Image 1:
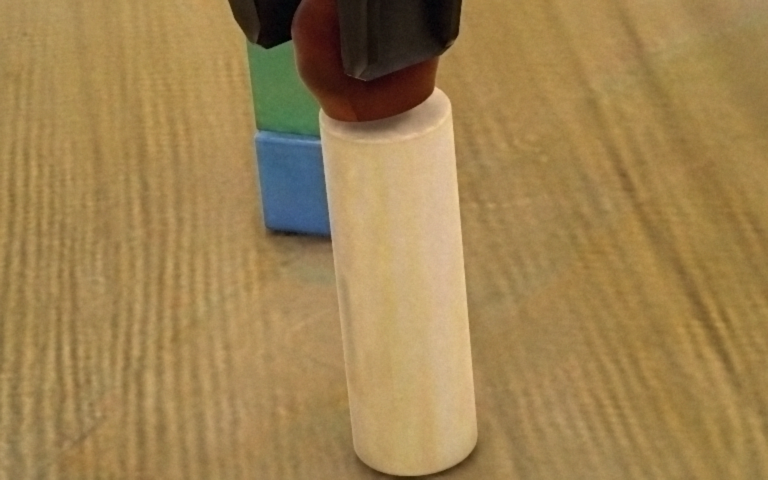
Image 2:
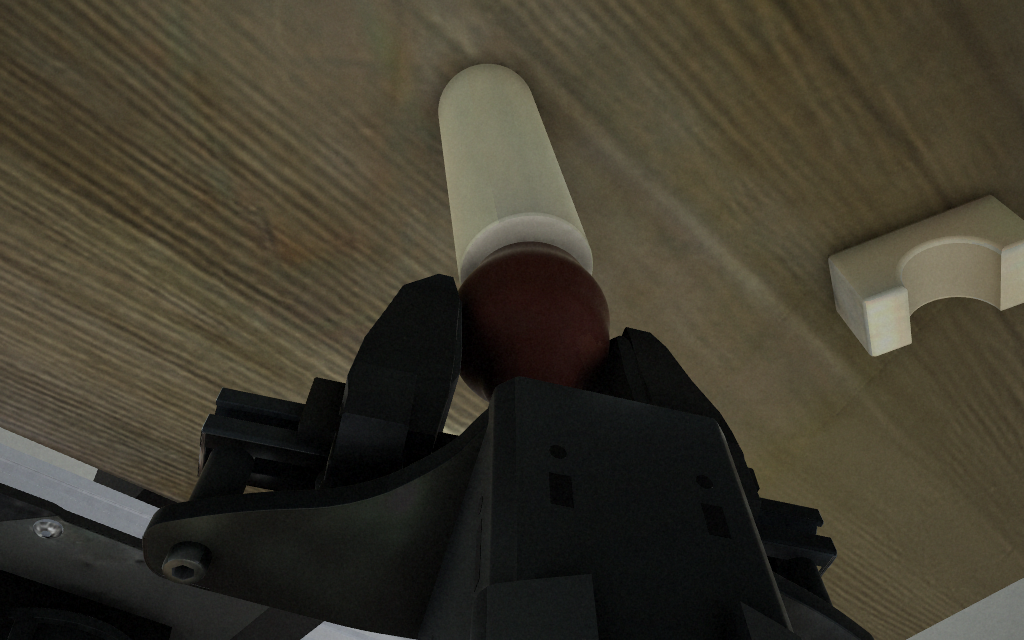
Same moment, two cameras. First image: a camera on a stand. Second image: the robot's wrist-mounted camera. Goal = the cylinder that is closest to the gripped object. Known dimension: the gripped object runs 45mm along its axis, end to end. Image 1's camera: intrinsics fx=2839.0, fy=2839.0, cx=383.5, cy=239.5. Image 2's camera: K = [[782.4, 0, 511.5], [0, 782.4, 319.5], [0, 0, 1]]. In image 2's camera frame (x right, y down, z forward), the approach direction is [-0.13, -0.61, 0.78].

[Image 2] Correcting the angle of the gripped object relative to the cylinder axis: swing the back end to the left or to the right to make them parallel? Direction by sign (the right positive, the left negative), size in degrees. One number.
8
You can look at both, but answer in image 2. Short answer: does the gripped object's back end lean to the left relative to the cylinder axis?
yes
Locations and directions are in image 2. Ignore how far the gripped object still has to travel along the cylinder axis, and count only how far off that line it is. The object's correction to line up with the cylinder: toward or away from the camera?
Toward
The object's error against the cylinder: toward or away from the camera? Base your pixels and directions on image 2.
Away
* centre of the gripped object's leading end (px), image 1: (378, 96)
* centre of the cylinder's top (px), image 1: (384, 107)
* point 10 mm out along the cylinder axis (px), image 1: (380, 66)
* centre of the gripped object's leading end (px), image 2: (529, 290)
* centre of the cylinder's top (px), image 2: (527, 274)
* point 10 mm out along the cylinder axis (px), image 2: (534, 302)
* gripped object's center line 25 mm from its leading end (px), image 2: (530, 370)
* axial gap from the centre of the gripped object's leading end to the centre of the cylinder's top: 3.5 mm
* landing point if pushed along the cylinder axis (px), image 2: (527, 281)
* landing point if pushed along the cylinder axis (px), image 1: (380, 110)
